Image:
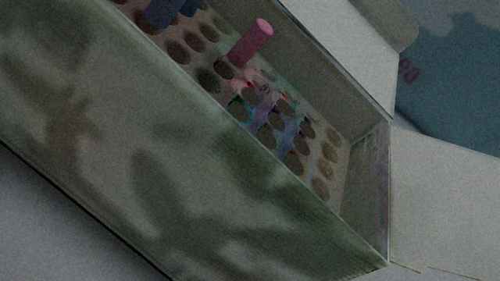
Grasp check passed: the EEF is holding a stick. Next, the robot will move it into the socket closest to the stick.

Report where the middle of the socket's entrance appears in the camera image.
(147, 25)

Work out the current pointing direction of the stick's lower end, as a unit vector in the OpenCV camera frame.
[-0.63, 0.52, 0.58]

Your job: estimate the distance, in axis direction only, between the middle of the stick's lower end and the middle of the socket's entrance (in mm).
2 mm

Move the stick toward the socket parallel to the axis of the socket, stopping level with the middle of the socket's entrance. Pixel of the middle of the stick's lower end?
(153, 23)

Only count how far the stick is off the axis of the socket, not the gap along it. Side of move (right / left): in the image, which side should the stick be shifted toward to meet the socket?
Left

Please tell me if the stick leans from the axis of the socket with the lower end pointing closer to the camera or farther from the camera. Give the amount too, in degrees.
closer, 1°

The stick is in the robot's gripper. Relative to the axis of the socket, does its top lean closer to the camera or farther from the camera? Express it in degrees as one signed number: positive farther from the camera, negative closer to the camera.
1

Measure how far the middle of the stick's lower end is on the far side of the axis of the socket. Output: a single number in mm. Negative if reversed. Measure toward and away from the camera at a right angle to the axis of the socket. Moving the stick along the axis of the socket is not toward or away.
3

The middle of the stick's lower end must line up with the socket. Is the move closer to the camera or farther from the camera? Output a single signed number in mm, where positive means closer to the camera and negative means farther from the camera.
3
